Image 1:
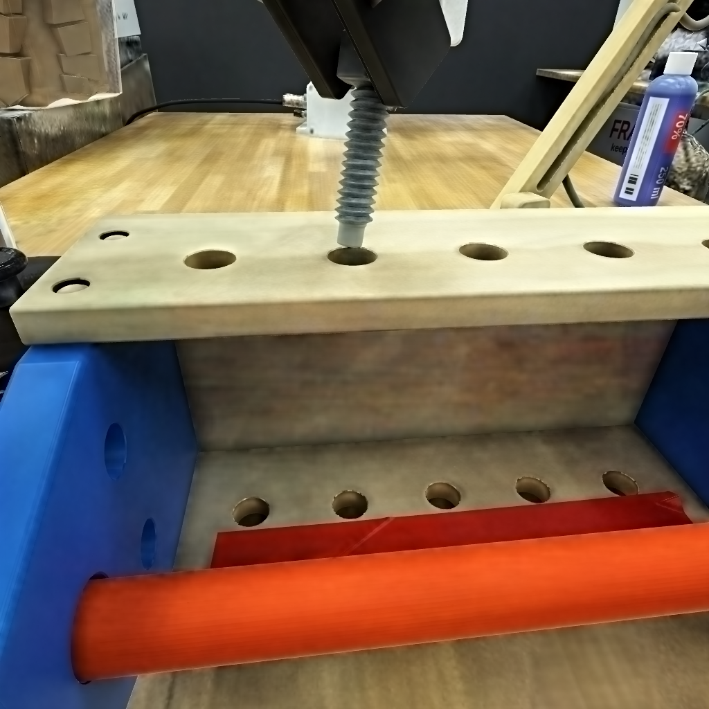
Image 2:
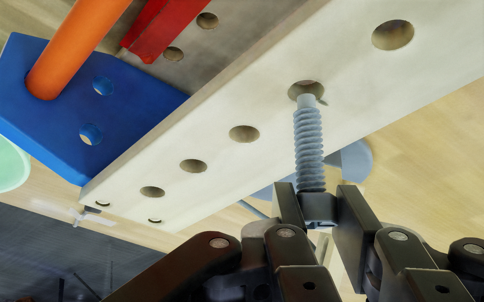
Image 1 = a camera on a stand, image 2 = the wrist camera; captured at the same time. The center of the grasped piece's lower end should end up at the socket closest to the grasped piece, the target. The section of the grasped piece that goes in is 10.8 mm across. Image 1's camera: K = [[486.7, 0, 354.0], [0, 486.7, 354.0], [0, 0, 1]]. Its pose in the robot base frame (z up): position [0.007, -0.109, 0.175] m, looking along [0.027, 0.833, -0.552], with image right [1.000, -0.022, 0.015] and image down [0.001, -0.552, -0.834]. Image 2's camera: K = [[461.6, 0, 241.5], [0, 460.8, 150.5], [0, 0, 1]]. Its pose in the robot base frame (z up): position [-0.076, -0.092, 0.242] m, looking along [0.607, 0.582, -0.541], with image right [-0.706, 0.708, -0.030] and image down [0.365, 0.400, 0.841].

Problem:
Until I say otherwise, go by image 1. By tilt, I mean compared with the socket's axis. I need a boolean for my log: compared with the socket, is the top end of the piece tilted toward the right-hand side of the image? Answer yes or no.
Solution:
yes

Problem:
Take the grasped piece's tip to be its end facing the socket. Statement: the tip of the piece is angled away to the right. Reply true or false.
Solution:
false

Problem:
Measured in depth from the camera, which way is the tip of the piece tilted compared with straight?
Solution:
Toward the camera

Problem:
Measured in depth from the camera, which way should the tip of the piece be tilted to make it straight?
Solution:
Away from the camera

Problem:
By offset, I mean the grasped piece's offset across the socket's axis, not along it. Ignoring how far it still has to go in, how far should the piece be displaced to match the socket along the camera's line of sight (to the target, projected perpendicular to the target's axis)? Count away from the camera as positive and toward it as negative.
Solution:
+1.5 mm

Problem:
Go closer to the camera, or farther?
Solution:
Farther.
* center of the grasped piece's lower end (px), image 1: (349, 245)
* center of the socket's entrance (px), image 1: (352, 255)
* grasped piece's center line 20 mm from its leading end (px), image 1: (360, 171)
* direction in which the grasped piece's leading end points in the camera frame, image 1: [-0.16, 0.92, 0.37]
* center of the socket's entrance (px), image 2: (306, 92)
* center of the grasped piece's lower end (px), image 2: (306, 96)
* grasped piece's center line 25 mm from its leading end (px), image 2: (309, 156)
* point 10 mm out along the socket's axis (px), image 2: (307, 111)
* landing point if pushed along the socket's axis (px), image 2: (305, 89)
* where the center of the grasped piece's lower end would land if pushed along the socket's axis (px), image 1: (349, 257)
